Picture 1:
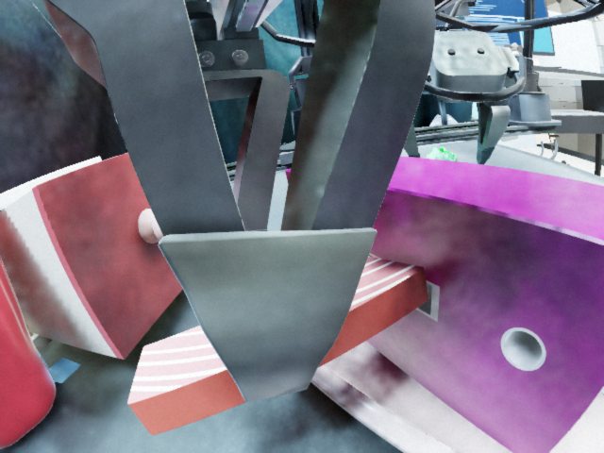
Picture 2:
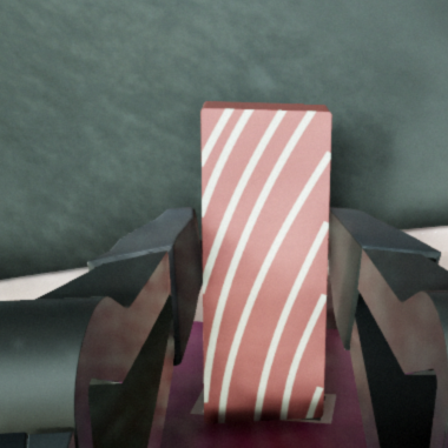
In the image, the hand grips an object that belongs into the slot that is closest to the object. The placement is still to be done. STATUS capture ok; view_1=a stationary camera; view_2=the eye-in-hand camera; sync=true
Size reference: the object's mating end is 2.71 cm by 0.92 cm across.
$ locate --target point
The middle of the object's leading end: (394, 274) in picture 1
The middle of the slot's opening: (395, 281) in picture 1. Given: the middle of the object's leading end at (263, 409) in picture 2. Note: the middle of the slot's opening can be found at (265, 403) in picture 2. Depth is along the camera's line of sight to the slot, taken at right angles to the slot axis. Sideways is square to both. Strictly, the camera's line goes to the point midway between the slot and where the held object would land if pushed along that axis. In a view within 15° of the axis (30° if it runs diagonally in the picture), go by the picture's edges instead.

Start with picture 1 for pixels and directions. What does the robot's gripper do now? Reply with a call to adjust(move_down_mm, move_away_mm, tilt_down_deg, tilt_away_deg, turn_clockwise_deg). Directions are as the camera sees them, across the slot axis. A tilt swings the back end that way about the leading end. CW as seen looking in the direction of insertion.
adjust(2.0, 1.5, 1, -1, 13)
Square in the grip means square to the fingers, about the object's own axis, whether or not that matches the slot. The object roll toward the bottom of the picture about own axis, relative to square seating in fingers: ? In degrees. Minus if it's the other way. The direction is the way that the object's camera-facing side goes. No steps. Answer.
-1
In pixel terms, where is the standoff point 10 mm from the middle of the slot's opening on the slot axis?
(369, 297)
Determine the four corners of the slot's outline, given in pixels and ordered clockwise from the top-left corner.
(364, 252), (431, 285), (430, 315), (367, 278)
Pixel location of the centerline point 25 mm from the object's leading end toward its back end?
(320, 313)
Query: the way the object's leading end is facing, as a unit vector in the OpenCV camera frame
[0.88, -0.33, 0.35]
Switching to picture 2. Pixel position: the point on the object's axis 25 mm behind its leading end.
(264, 310)
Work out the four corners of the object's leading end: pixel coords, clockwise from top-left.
(206, 400), (319, 396), (323, 419), (204, 424)
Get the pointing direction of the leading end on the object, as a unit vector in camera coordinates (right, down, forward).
[-0.03, 0.98, 0.18]
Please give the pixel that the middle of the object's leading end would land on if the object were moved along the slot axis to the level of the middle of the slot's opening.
(263, 410)
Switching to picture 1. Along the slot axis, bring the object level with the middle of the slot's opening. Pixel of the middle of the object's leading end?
(394, 274)
